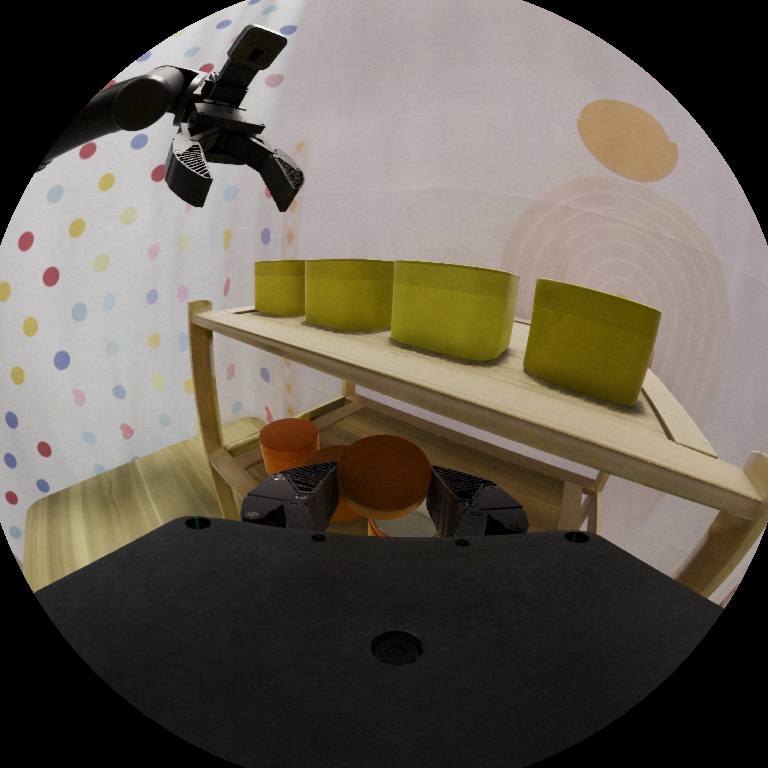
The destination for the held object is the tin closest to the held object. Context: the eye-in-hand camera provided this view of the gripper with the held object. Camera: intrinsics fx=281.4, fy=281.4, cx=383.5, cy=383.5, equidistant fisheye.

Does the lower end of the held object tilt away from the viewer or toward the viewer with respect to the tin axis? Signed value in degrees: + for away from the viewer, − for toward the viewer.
15
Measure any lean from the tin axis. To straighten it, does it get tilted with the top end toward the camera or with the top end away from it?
Top away
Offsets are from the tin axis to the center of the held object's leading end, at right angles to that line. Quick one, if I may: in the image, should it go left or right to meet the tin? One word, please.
right
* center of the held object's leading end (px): x=383, y=480
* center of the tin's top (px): x=409, y=510
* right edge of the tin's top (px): x=449, y=513
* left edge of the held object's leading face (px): x=339, y=473
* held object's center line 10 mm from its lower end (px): x=384, y=470
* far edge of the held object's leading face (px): x=389, y=446
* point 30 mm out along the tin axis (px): x=415, y=476
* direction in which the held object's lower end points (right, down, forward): [-0.03, 0.79, 0.61]
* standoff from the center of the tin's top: 25.6 mm
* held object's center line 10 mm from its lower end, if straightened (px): x=384, y=466
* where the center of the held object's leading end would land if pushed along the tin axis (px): x=381, y=509
